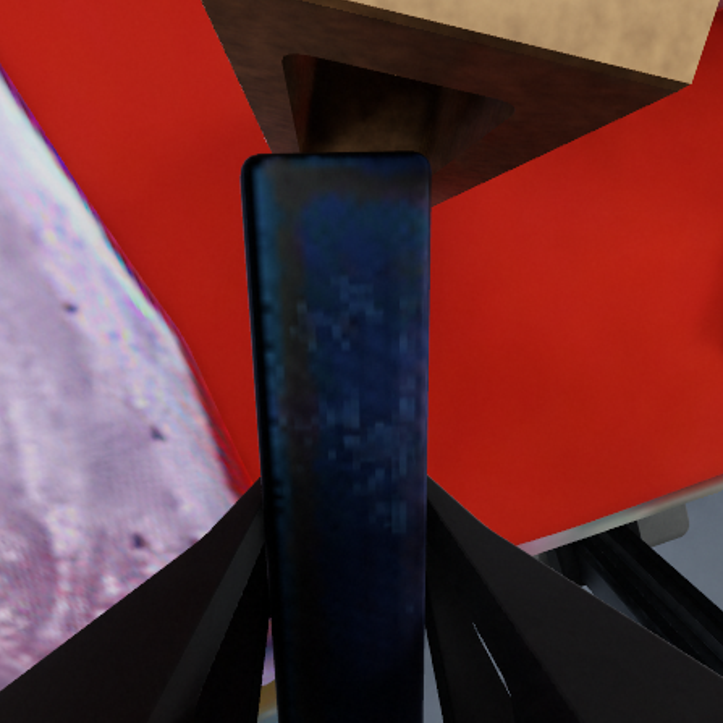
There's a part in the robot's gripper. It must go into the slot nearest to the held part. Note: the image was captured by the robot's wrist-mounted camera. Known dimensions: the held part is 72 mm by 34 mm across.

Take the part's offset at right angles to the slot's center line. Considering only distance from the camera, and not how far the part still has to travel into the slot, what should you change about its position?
Move it closer to the camera

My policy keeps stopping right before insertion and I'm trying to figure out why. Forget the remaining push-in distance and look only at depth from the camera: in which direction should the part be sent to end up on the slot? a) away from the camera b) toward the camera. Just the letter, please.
b

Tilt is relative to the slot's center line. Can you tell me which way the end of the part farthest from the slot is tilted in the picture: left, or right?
Right

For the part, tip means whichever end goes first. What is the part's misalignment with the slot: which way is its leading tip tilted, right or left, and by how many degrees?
Left, 12 degrees

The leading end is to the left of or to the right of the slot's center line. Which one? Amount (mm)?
8.3 mm left

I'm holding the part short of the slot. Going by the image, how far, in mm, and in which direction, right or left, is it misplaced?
8.3 mm, left

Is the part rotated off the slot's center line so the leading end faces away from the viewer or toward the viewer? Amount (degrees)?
2 degrees away

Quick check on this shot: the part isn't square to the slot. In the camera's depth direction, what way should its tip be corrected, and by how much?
Toward the camera, 2°

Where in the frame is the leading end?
(331, 187)

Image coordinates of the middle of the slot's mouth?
(375, 142)

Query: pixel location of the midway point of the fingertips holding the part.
(342, 490)

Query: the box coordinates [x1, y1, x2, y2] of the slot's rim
[279, 48, 525, 185]

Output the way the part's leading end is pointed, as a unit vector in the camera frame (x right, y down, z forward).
[-0.03, -0.98, -0.21]

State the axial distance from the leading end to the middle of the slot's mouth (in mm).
10.4

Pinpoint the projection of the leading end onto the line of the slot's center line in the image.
(365, 190)

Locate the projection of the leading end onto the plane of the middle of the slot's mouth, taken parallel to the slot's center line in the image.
(338, 141)
